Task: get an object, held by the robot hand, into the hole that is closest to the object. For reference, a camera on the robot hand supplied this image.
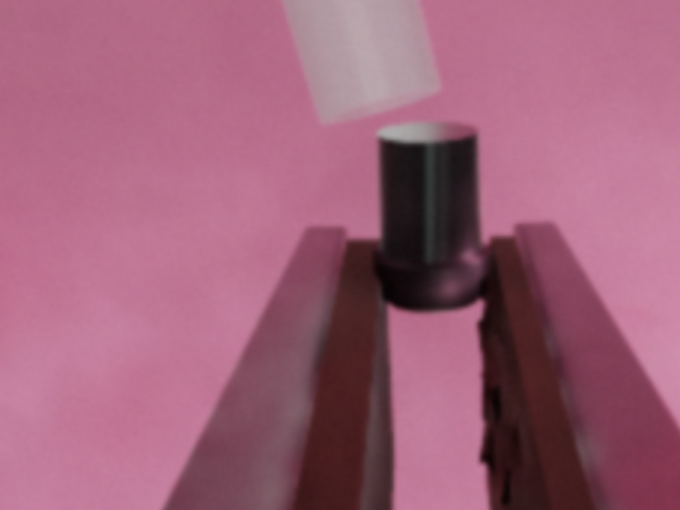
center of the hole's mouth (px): (380, 104)
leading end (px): (427, 131)
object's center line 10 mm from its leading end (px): (432, 271)
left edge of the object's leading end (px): (375, 133)
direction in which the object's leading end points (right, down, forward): [-0.03, -0.90, -0.44]
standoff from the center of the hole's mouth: 1.8 mm
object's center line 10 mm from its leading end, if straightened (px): (463, 268)

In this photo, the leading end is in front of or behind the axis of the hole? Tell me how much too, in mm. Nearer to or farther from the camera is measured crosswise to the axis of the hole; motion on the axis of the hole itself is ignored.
Unclear from this view: somewhere between 11.0 mm in front and 1.0 mm in front. A closer look or another angle would help.

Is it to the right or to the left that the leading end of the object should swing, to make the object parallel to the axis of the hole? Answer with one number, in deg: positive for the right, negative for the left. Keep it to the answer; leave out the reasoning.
-13

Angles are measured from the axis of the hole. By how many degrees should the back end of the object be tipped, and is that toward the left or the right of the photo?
13°, toward the right.
